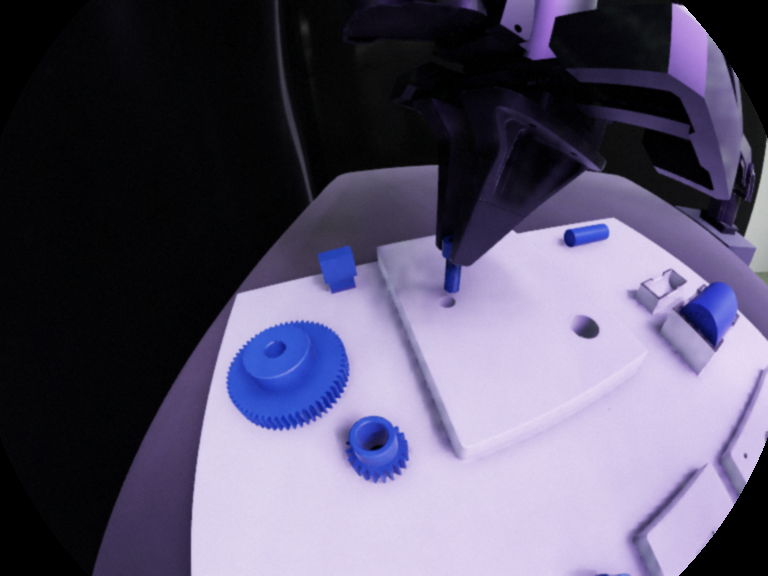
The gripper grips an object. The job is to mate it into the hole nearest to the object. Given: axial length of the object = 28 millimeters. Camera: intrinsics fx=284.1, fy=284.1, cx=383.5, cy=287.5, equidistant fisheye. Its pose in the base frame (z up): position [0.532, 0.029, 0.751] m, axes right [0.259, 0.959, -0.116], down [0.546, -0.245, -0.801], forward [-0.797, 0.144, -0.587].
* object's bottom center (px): [451, 289]
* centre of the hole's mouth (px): [446, 301]
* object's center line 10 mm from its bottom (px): [452, 273]
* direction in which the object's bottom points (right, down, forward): [0.07, 0.83, 0.56]
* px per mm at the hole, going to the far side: 1.2
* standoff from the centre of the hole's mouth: 2.6 mm
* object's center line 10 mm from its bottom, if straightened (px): [451, 273]
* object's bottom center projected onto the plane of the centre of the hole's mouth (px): [451, 293]
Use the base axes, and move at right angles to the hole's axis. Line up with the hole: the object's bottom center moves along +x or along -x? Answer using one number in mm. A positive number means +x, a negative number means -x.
+5.5
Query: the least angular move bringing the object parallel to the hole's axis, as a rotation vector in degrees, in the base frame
[3, 1, 0]
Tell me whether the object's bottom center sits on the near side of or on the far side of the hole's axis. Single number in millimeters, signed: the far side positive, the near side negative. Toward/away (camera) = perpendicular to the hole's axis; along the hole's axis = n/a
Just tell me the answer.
+7.3
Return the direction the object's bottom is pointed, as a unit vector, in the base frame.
[0.02, -0.06, -1.00]
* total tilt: 3°
